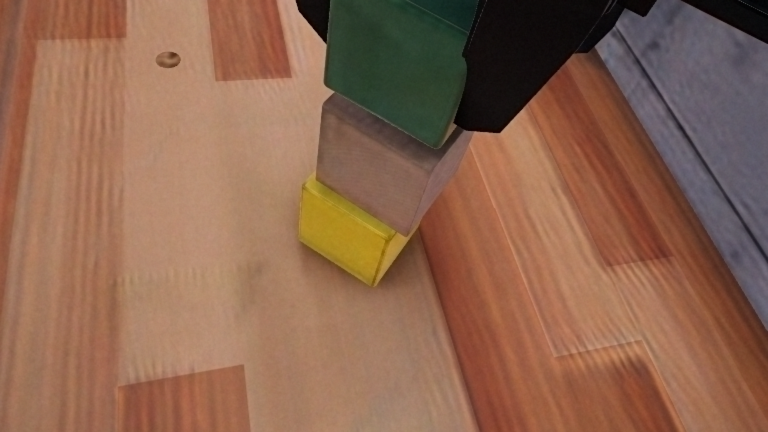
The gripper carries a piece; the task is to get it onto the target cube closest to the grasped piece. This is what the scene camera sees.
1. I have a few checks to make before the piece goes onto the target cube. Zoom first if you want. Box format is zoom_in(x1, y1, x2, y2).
zoom_in(260, 0, 590, 330)
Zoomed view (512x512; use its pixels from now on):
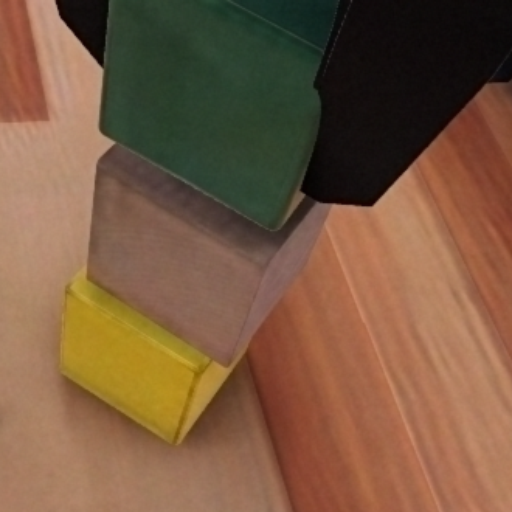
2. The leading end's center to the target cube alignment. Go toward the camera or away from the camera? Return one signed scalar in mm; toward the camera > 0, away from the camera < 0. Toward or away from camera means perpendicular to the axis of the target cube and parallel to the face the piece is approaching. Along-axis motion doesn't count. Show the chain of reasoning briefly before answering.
Leading end at (235, 124), target cube at (231, 155)
Gap along the axis ≈ 8.2 mm
Pushed straight on, it lands at (224, 165)
Its miss has a component of 11.5 px toward the camera
Scale that way ≈ 4.74 px/mm
Offset = 11.5 / 4.74 = 2.4 mm
Answer: -2.4
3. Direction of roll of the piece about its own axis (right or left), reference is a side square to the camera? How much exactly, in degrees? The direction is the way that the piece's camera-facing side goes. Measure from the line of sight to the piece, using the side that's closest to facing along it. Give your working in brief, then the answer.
Across its leading end, its midline runs from (150, 77) to (323, 173)
Square to the camera, that would run from (137, 97) to (332, 152)
So it's rolled about 19° left
Answer: left, 19°
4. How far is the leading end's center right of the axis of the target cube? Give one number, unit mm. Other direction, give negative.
-0.6
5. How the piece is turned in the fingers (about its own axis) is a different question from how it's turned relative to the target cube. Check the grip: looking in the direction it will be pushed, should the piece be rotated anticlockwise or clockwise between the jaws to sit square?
It should be rotated clockwise between the jaws.
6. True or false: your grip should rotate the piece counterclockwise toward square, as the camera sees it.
False
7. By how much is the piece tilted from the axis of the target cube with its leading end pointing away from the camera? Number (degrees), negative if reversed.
1
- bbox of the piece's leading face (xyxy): [92, 28, 365, 238]
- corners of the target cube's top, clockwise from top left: (94, 159), (200, 61), (358, 151), (267, 265)
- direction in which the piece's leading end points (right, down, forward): [-0.16, 0.52, 0.84]
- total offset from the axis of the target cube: 2.5 mm
